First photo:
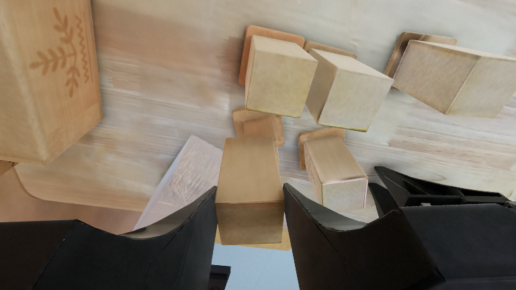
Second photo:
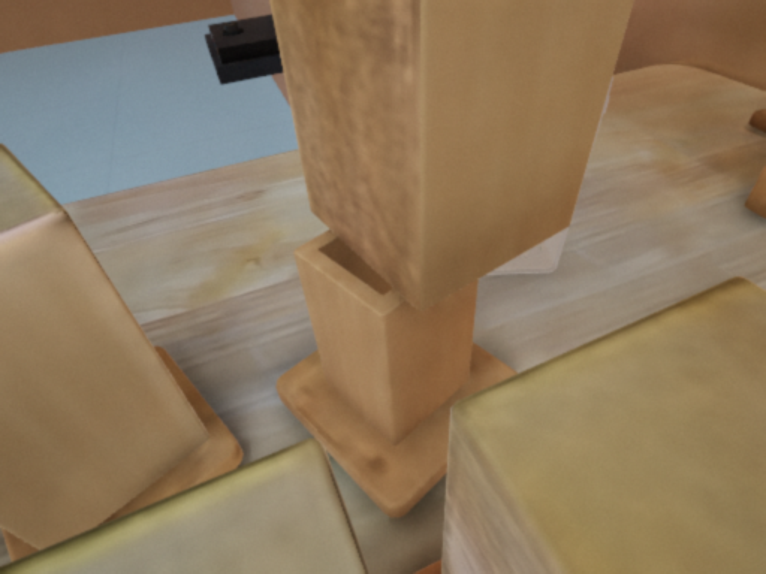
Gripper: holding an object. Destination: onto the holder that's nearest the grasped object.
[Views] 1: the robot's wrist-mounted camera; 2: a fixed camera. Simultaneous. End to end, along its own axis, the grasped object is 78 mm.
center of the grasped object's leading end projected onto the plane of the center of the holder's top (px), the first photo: (249, 154)
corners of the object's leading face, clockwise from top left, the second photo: (309, 210), (444, 152), (572, 225), (420, 314)
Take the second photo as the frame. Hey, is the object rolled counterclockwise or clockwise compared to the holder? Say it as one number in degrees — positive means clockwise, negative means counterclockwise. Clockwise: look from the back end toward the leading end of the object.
8
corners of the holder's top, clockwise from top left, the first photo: (243, 145), (277, 140), (280, 166), (248, 170)
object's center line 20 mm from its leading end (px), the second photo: (436, 136)
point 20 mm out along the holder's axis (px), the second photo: (379, 166)
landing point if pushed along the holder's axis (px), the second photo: (434, 229)
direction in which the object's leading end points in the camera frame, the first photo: [-0.05, -0.52, 0.85]
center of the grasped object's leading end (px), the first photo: (249, 156)
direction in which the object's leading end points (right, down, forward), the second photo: [0.06, 0.71, 0.70]
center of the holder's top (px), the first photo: (262, 156)
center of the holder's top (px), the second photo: (386, 246)
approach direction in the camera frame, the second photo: [0.07, 0.73, 0.68]
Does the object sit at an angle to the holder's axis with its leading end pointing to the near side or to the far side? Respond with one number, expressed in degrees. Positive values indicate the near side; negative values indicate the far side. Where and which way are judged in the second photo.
-1
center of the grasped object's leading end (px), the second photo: (434, 218)
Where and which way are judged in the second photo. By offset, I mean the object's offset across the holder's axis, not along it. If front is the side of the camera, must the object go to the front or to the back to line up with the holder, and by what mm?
To the front, 6 mm.
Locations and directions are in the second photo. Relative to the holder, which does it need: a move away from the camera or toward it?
toward
